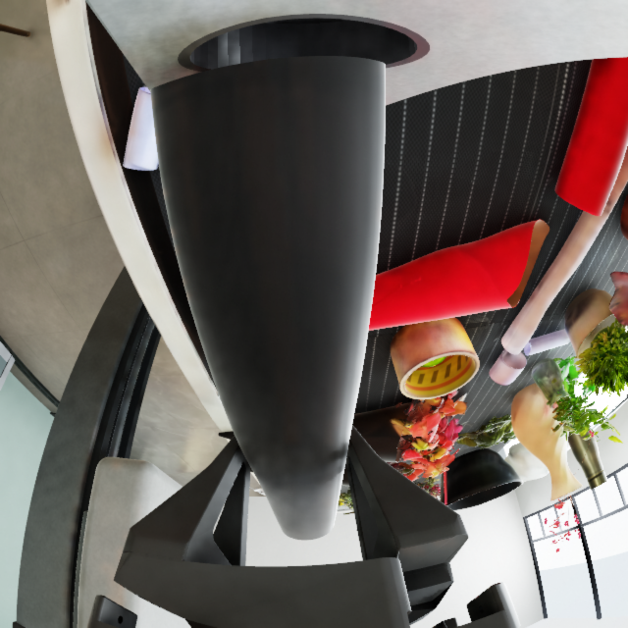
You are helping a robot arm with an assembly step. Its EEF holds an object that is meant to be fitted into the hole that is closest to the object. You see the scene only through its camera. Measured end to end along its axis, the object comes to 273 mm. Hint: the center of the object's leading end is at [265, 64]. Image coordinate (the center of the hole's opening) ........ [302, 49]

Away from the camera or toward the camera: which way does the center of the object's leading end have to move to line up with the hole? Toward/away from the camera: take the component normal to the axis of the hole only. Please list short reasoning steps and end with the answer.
Leading end at [265, 64], hole at [302, 49]
Gap along the axis ≈ 4.8 mm
Pushed straight in, it lands at [264, 43]
Its miss has a component of 8.5 px toward the camera
Scale that way ≈ 1.82 px/mm
Offset = 8.5 / 1.82 = 4.7 mm
Answer: Away

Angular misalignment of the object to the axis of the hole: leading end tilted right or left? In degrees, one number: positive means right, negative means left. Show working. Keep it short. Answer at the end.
Leading end at [265, 64]
50 mm back along its center line: [279, 284]
If it were straight, that would be at [280, 310]
The difference has a component of 1.7 px left
At about 4.39 px/mm, that's 1.7 / 4.39 = 0.4 mm
Its back end leans asin(0.4 / 50) = 0° that way
Answer: 0

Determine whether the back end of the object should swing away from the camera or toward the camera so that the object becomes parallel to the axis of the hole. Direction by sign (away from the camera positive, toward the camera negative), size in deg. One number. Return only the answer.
-14
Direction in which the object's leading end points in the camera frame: [-0.01, -0.78, -0.63]
